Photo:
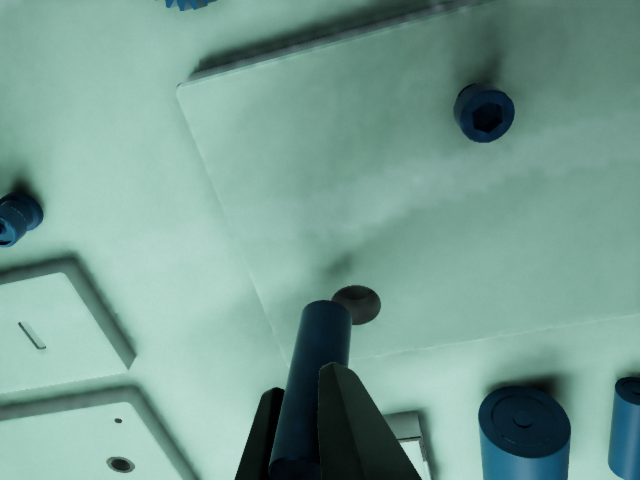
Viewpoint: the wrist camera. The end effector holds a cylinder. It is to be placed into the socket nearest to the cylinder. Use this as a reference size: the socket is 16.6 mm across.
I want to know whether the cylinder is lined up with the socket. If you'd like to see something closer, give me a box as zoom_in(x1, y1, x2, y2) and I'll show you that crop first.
zoom_in(150, 150, 480, 480)
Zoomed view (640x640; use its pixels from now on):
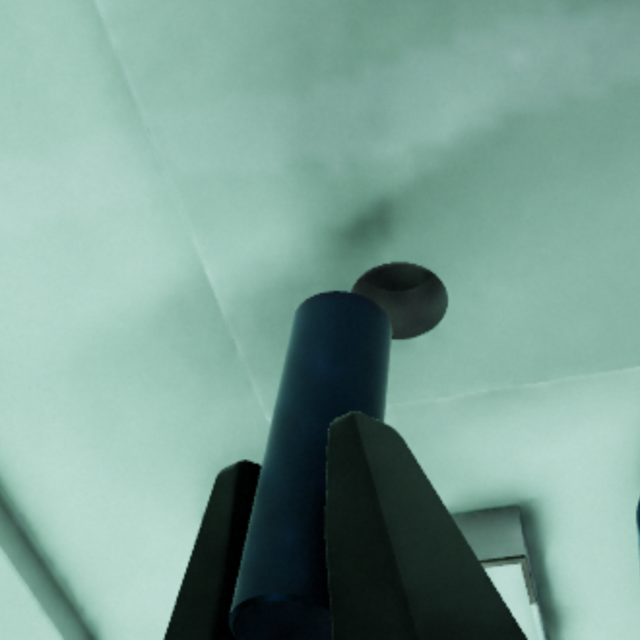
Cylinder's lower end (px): (342, 325)
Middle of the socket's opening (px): (398, 302)
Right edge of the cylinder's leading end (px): (392, 329)
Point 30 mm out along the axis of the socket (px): (404, 435)
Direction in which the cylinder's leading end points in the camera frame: [0.12, -0.58, 0.81]
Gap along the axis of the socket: 13 mm
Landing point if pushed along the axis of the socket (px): (344, 276)

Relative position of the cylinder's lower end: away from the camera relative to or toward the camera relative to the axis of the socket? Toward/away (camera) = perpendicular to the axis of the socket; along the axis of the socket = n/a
Toward

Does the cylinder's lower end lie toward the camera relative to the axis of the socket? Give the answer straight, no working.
Yes

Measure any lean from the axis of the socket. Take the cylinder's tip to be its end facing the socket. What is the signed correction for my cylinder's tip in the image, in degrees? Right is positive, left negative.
-5°

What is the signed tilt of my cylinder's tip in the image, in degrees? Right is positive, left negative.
5°

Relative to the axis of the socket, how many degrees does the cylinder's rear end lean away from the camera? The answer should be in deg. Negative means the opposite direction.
5

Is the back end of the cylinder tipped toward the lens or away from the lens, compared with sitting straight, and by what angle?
Away from the lens, 5°
